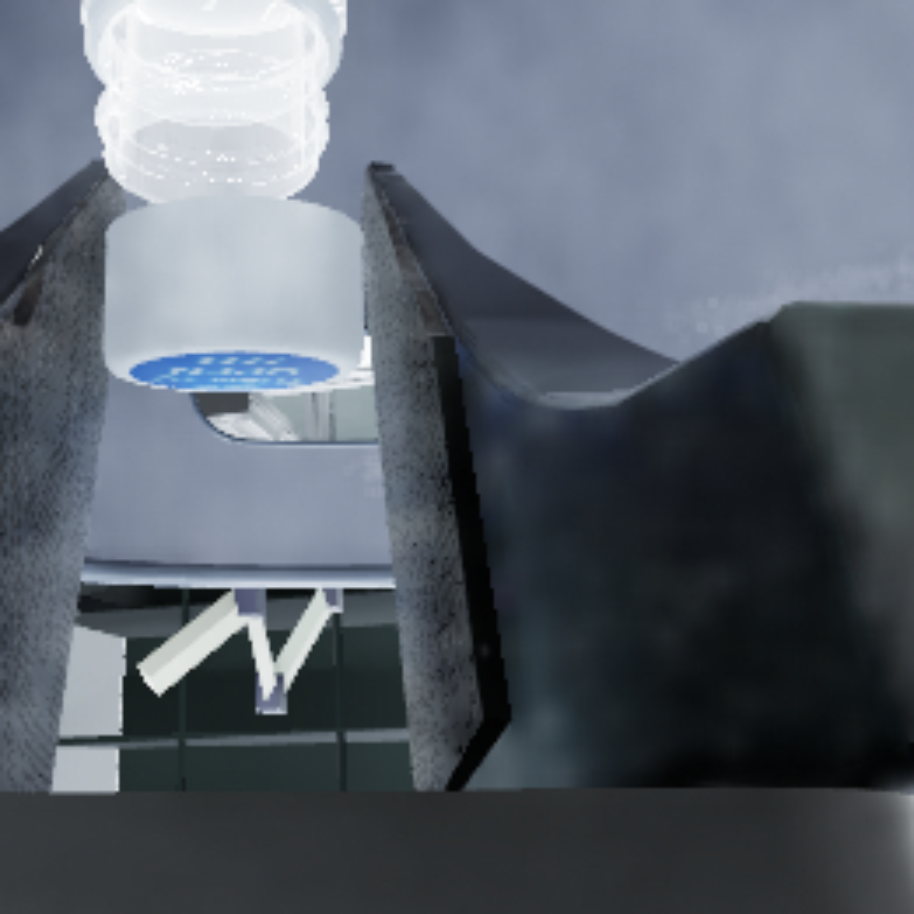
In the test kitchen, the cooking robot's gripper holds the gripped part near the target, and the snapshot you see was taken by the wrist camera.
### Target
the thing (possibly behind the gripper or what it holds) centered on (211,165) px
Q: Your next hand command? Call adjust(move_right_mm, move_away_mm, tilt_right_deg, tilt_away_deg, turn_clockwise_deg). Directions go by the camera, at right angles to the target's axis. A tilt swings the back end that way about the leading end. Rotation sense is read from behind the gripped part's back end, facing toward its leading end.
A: adjust(-2.8, -9.1, 0, -8, 0)
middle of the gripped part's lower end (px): (234, 238)
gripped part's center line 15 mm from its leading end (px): (234, 360)
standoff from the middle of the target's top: 5 mm
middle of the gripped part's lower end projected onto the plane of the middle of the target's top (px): (234, 202)
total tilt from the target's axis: 8 degrees
